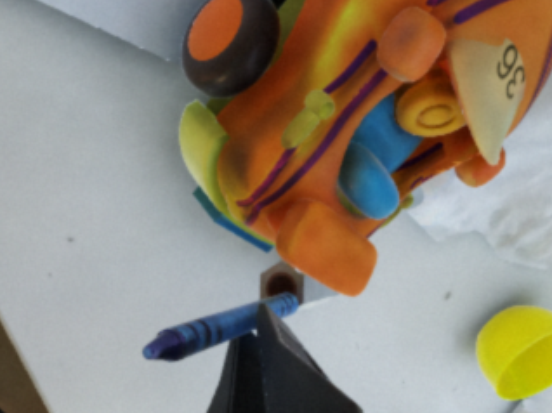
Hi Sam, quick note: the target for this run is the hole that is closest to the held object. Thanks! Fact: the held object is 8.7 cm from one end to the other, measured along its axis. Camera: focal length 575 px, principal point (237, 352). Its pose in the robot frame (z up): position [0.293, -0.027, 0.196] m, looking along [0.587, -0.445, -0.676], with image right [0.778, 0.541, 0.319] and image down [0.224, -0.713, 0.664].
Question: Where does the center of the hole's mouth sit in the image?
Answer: (281, 288)
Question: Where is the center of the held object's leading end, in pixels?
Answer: (287, 304)
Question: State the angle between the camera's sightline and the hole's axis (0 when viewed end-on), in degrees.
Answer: 24
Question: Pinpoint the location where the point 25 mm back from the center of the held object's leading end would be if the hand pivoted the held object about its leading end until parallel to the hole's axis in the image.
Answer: (257, 312)
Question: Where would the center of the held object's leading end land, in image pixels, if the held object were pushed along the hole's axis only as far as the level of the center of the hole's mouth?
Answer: (289, 303)
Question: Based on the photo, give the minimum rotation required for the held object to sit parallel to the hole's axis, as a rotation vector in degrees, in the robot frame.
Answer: [0, -2, 0]
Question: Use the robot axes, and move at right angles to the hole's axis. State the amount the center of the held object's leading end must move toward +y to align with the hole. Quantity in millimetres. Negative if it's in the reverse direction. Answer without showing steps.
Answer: +2
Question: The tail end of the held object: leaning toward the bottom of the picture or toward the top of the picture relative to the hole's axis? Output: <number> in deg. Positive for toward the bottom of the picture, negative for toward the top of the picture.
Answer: +2
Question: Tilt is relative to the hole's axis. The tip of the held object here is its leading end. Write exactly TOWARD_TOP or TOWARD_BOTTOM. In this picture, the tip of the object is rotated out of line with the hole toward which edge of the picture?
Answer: TOWARD_TOP
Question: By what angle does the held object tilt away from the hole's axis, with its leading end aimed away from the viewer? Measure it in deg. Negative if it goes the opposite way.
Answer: +1
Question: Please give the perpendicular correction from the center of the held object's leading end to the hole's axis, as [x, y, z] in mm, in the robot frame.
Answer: [-3.3, 2.0, -5.0]
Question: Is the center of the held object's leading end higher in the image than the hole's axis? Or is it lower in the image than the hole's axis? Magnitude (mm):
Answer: 6 mm lower
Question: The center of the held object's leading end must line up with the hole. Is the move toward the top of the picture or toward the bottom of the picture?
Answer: up
